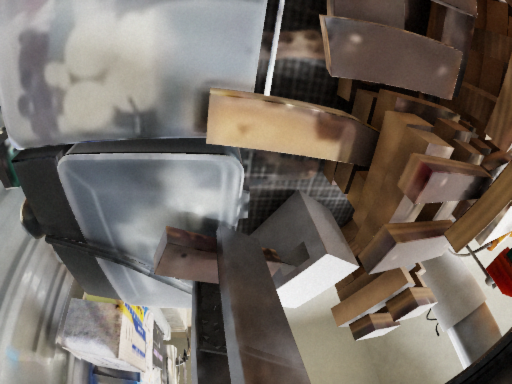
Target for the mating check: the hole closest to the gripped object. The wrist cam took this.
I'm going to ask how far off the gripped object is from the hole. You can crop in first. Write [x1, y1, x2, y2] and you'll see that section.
[120, 170, 330, 380]
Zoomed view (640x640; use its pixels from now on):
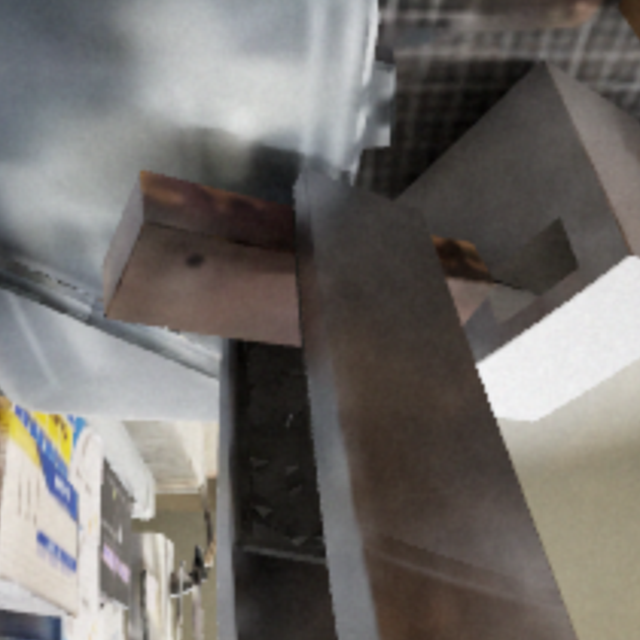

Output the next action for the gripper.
Tilt the gripped object's tail end 8 deg up in the image, pivoting on its leading end. Turn it 11 deg clockwise, as seen from its tail end. Shift the gripped object 10.3 mm up in the image and 3.7 mm toward the camera. Then guide it straight in.
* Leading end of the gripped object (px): (454, 301)
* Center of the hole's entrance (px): (528, 272)
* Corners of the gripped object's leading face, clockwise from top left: (472, 241), (498, 284), (436, 358), (415, 315)
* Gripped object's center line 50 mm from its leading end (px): (219, 265)
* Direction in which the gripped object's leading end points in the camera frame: [0.79, 0.29, 0.54]
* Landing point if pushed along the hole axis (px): (501, 314)
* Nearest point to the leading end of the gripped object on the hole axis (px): (482, 256)
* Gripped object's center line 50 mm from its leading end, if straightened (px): (228, 225)
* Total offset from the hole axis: 10.9 mm
